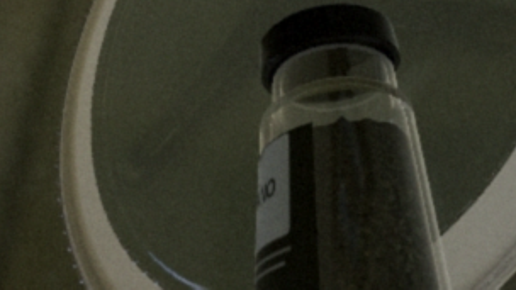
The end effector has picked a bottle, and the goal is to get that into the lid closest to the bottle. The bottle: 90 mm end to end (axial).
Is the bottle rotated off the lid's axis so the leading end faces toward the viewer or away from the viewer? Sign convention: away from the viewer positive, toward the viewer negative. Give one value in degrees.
6.3
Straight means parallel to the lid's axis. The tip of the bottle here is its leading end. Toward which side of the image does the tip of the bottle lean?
Right
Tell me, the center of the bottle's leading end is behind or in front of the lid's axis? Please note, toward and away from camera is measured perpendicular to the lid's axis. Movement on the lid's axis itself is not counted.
In front
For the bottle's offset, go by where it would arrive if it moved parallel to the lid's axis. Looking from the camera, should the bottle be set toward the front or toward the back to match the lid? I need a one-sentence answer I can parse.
It should be set toward the back.
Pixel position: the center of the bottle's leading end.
(334, 80)
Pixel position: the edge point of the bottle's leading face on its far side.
(339, 110)
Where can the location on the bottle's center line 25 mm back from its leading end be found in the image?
(341, 158)
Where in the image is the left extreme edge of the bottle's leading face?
(274, 88)
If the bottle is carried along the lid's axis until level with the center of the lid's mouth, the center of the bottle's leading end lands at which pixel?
(333, 69)
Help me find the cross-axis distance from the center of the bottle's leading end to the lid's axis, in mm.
2.4
